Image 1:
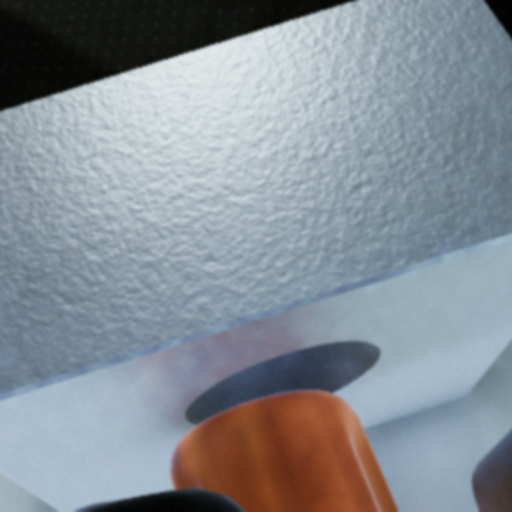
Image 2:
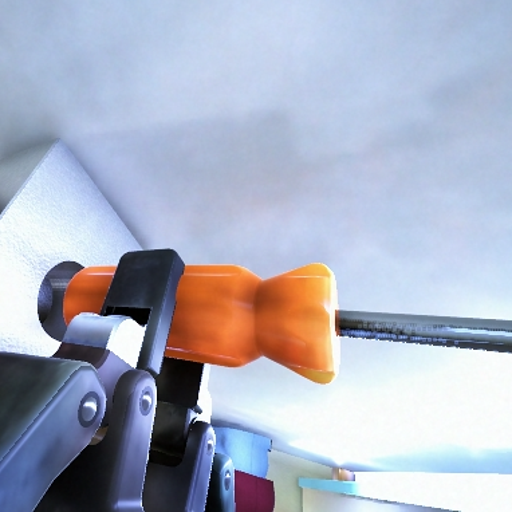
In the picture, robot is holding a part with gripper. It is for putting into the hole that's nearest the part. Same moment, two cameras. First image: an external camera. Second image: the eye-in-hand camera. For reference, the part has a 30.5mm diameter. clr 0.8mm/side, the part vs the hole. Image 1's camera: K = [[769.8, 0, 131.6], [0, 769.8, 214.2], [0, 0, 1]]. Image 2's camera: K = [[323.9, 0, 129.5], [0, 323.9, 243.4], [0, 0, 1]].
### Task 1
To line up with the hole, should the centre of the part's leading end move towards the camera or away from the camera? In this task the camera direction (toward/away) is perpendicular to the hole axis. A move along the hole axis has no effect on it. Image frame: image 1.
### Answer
towards

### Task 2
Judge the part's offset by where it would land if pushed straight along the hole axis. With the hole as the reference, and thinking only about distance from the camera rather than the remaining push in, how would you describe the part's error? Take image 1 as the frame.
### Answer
Further from the camera than the target

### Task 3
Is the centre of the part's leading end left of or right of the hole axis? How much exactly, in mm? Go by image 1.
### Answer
left, 6 mm
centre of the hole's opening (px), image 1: [282, 387]
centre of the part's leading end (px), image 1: [253, 420]
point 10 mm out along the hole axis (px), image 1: [306, 449]
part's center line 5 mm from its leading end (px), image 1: [264, 451]
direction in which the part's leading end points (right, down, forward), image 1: [-0.26, -0.82, 0.52]
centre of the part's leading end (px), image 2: [85, 303]
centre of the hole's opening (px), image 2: [69, 300]
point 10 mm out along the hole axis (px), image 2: [87, 301]
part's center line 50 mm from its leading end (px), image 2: [199, 312]
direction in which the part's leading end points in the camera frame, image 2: [-0.81, 0.05, 0.58]
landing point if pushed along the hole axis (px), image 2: [80, 302]
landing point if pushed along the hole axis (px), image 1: [247, 402]

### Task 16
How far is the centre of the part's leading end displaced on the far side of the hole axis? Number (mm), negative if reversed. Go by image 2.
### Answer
6

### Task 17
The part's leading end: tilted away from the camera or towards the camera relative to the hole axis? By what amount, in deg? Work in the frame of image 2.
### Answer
away, 0.2°
